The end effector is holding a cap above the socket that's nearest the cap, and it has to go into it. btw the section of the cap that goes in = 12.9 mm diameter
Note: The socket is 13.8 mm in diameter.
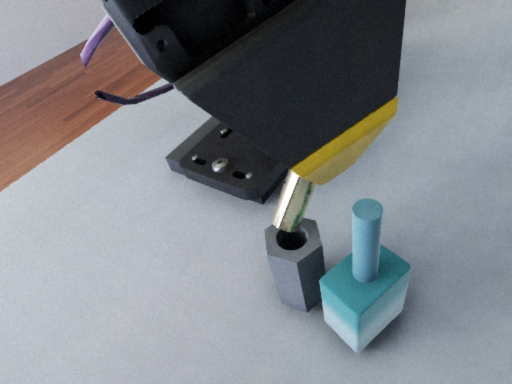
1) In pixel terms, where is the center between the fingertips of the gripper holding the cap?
(327, 162)
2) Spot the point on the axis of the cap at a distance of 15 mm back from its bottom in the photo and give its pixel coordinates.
(296, 193)
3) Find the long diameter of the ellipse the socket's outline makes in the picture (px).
32
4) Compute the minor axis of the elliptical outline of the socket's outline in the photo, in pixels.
26
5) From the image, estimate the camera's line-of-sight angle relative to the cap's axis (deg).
65
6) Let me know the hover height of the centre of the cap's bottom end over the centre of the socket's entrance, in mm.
6.1
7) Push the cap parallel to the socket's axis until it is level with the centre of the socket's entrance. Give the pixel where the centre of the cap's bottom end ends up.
(286, 232)
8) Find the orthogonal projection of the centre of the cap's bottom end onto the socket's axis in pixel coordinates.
(289, 228)
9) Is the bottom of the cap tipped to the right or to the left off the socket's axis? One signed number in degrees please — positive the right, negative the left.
-30
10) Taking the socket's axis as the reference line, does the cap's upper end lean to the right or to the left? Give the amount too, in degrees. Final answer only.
30 deg right
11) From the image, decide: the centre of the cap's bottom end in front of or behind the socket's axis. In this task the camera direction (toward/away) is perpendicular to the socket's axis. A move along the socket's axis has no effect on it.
behind
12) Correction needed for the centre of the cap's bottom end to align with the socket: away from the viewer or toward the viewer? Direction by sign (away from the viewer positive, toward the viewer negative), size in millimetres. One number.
-2.8
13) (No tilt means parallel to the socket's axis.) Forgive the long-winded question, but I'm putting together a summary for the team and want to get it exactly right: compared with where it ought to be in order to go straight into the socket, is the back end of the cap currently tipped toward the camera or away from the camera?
Away
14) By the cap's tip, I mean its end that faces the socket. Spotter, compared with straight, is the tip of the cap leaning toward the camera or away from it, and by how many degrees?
Toward the camera, 21°
